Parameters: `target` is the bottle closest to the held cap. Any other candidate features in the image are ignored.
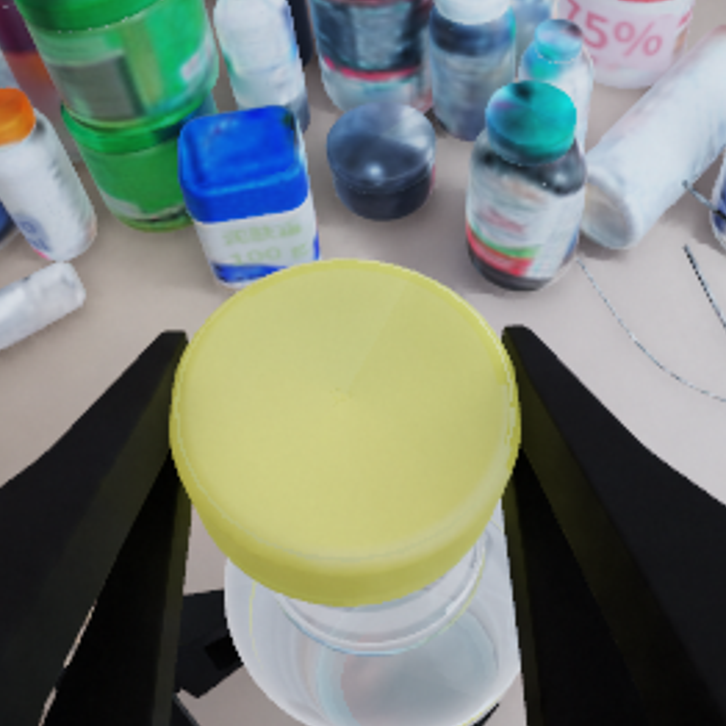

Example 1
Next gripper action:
Tilt the held cap's upper end 5.8° to the left, pivoting on its leading end. Move the held cap 2.6 mm away from the viewer. Then guide it straight on.

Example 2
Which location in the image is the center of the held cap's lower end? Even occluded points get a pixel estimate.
(345, 456)

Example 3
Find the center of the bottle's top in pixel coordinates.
(362, 504)

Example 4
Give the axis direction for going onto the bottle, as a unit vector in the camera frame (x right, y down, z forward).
[0.13, 0.65, 0.75]

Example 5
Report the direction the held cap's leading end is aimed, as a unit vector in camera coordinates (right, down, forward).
[0.03, 0.66, 0.75]

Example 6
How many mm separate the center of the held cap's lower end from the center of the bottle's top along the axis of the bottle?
27.9 mm

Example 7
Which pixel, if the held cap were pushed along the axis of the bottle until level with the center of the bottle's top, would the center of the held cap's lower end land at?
(364, 519)

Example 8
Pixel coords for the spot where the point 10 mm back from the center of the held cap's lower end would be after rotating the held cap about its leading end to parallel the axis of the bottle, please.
(336, 426)

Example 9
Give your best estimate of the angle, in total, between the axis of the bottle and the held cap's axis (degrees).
5.8
